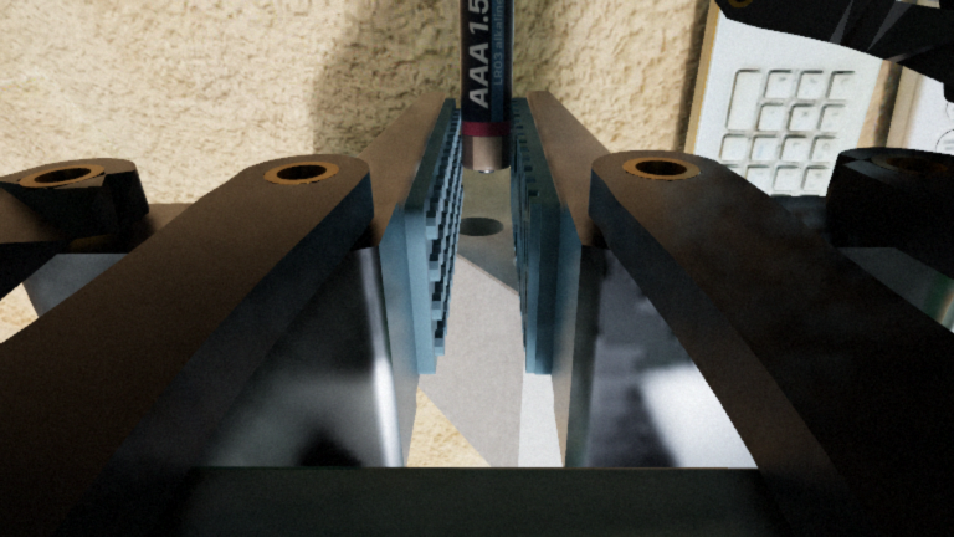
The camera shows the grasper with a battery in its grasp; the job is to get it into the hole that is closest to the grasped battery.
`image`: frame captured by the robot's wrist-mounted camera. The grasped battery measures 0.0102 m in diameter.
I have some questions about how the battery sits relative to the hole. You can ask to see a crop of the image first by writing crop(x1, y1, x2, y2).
crop(370, 0, 760, 390)
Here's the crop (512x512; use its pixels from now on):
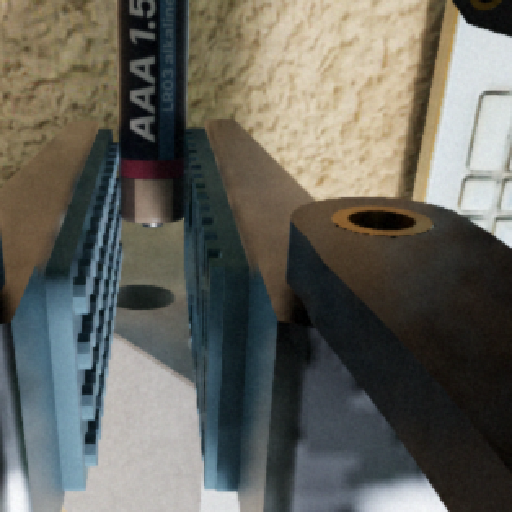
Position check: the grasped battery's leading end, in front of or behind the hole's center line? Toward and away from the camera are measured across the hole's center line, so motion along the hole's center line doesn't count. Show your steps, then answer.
Leading end at (152, 225), hole at (140, 296)
Gap along the axis ≈ 14.8 mm
Pushed straight in, it lands at (150, 312)
Its miss has a component of 15.8 px toward the viewer
Scale that way ≈ 2.14 px/mm
Offset = 15.8 / 2.14 = 7.4 mm
Final answer: In front
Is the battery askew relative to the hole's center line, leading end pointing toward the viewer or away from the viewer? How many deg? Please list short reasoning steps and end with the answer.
If it were straight, the battery would be seen about 75° from end-on
It's seen about 79° from end-on
Its tail end leans 79 - 75 = 4° away from the viewer, so its leading end points toward the viewer
Final answer: Toward, 4 degrees
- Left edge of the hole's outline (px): (105, 296)
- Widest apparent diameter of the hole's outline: 70 px
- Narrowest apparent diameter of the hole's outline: 25 px
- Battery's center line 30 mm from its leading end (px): (152, 15)
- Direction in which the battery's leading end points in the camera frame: [0.00, 0.93, 0.36]
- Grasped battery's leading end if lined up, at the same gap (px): (141, 213)
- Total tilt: 4 degrees
